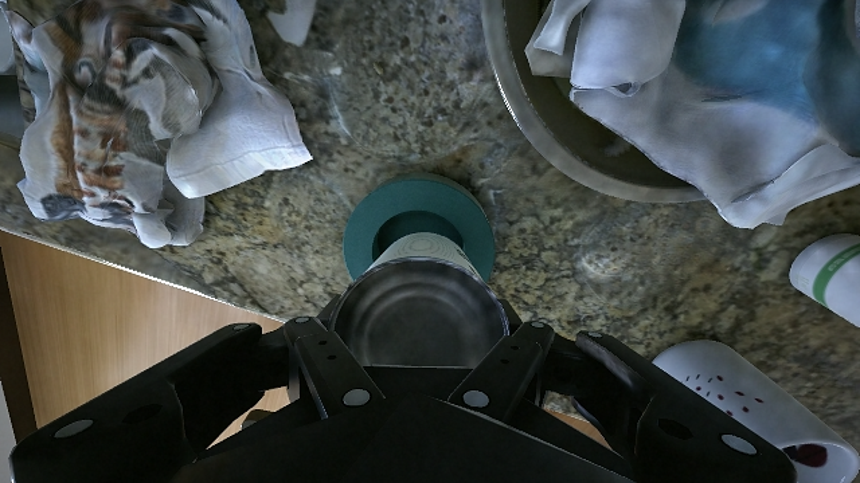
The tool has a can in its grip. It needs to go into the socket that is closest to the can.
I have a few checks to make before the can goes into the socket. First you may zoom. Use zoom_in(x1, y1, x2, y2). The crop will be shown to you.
zoom_in(260, 123, 620, 483)
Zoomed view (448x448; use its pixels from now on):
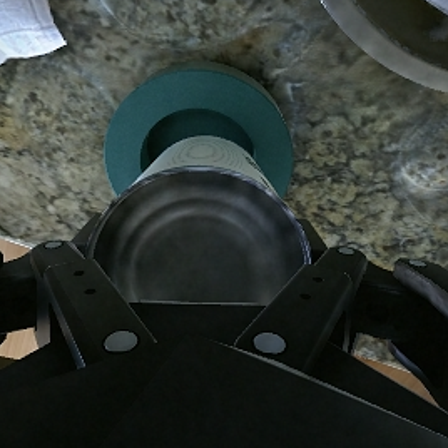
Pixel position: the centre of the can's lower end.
(205, 194)
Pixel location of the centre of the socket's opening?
(197, 164)
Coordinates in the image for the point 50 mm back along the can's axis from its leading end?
(203, 220)
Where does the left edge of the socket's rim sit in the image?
(139, 156)
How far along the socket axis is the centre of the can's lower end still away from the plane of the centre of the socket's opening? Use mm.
Unclear at this size: about 17 to 42 mm. A closer look would settle it.
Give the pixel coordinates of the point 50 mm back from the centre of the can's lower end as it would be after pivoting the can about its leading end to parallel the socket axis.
(200, 245)
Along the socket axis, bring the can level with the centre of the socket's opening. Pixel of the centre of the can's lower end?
(206, 178)
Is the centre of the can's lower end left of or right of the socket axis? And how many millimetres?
right, 7 mm
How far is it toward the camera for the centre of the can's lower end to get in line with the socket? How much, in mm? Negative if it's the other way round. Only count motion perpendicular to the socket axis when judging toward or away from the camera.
10
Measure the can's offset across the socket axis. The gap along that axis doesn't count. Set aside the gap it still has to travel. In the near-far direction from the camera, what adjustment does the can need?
Move it nearer the camera.
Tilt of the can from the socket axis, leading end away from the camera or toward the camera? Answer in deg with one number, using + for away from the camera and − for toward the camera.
16
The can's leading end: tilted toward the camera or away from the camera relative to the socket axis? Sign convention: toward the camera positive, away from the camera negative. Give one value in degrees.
-16
